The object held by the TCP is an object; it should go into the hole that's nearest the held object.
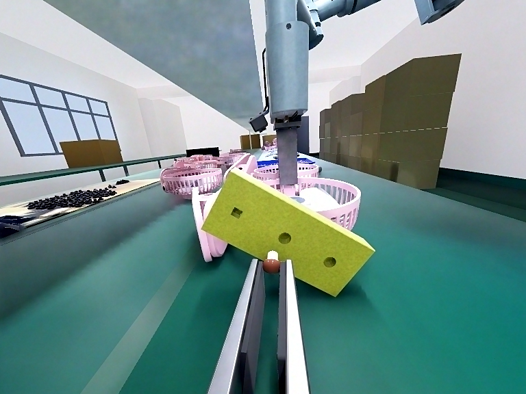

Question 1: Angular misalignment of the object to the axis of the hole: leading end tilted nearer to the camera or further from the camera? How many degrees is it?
Nearer, 13.4 degrees

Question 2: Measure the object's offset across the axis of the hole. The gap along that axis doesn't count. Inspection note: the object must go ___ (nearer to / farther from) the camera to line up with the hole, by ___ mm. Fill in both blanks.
Farther from, 2 mm

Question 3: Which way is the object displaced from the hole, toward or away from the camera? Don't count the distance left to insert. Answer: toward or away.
toward

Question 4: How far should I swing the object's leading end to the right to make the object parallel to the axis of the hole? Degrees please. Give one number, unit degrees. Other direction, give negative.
-5.3

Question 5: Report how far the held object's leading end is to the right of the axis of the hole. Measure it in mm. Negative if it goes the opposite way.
-10

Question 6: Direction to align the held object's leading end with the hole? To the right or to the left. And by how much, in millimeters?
Right, 10 mm
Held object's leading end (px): (272, 254)
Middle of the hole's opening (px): (284, 238)
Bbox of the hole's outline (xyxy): [278, 232, 291, 244]
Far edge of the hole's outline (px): (285, 244)
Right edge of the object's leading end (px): (277, 254)
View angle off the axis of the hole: 29.6 degrees
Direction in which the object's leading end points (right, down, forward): [0.10, -0.50, 0.86]
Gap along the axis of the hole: 24 mm
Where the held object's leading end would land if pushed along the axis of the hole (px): (272, 237)
